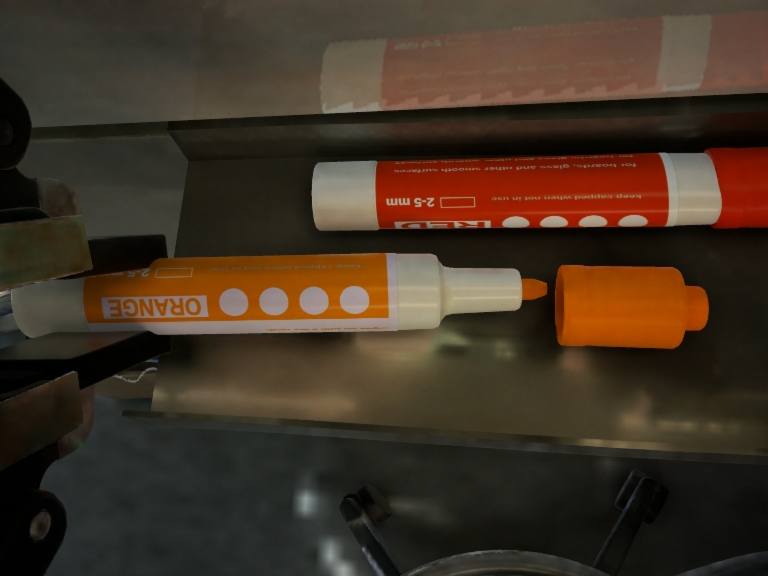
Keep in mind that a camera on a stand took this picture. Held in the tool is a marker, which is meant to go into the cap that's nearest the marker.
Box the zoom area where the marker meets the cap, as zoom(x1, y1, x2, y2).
zoom(390, 200, 600, 410)
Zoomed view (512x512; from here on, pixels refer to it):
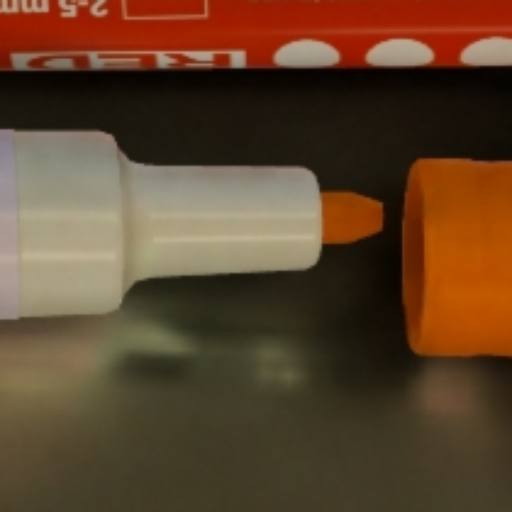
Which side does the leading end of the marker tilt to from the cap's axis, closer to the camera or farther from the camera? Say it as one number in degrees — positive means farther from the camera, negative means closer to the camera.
9
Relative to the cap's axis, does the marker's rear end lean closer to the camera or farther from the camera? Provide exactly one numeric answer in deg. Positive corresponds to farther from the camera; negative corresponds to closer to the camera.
-9
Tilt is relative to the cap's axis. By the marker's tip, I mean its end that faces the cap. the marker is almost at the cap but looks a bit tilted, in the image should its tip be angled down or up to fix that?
its tip should be angled down.
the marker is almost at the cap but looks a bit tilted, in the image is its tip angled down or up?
its tip is angled up.
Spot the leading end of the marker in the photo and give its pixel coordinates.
[381, 216]
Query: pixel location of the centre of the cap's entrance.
[413, 256]
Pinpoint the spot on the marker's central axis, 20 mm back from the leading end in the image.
[164, 223]
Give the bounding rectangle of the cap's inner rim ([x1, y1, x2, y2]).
[404, 181, 423, 332]
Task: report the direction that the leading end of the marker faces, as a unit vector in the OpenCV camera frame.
[1.00, -0.03, 0.02]
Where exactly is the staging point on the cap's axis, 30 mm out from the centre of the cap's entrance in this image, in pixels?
[87, 252]
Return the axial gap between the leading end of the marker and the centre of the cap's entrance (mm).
3.0
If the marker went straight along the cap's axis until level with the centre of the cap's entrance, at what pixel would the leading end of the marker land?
[414, 216]
